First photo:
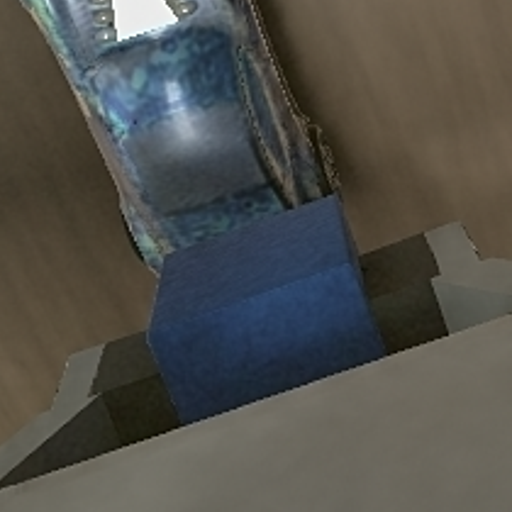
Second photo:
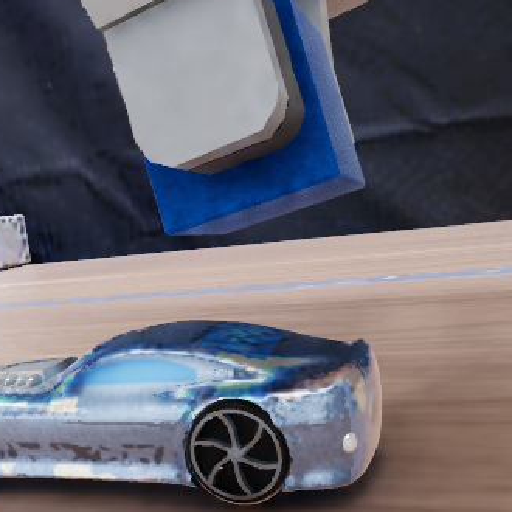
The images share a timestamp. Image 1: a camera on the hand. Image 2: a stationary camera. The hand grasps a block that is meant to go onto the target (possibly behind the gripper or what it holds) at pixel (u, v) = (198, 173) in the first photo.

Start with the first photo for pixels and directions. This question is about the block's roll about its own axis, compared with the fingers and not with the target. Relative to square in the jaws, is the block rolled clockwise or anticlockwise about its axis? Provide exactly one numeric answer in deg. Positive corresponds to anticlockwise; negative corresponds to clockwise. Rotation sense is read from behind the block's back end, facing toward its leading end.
1
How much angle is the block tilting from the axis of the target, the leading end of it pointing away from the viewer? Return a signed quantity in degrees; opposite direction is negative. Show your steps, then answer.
Leading end at (280,304)
20 mm back along its center line: (284,374)
If it were straight, that would be at (284,407)
The difference has a component of 29.9 px toward the viewer
At about 6.64 px/mm, that's 29.9 / 6.64 = 4.5 mm
Its back end leans asin(4.5 / 20) = 13° that way, so its leading end points away from the viewer
Final answer: 13
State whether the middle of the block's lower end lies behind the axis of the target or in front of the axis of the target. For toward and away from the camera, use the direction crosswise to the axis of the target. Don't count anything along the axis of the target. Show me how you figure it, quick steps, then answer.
The first photo: leading end at (280,304), target at (198,173)
The second photo: leading end at (272,210), target at (173,326)
Let g be the gap along the axis, d the offset away from the first photo's camera, and s the offset to the right in the first photo
s ≈ 12.0 mm
In the first photo it looks 16.9 mm out along the axis: 0.51 g + 0.86 d - 0.06 s = 16.9
In the second photo it looks 15.3 mm out along the axis: 0.99 g - 0.12 d + 0.12 s = 15.3
Solving: g = 15.4 mm, d = 11.4 mm
Final answer: behind
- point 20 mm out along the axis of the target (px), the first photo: (190,253)
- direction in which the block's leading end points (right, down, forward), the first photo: [-0.05, -0.18, 0.98]
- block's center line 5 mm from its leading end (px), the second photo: (262,177)
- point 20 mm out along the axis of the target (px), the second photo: (157,192)
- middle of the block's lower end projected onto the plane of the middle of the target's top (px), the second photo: (282,313)
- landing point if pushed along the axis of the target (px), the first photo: (278,240)
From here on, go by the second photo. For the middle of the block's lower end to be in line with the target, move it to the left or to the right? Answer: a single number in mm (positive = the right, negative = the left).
-16.4
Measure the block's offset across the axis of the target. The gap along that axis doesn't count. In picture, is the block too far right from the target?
Yes
